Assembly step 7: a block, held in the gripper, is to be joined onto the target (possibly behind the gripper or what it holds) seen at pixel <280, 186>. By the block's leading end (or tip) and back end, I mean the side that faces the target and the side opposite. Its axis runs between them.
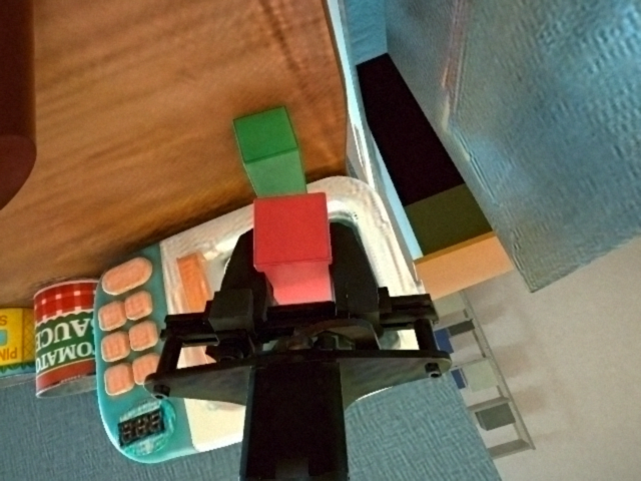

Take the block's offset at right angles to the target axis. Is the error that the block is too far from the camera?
No

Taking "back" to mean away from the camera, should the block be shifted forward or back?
back

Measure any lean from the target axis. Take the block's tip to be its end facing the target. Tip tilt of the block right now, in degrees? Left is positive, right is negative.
-12.2°

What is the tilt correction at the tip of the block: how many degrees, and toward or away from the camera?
2.0° toward the camera

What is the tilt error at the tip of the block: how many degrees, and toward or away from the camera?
2.0° away from the camera

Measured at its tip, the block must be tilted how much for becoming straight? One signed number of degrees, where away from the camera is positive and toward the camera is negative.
-2.0°
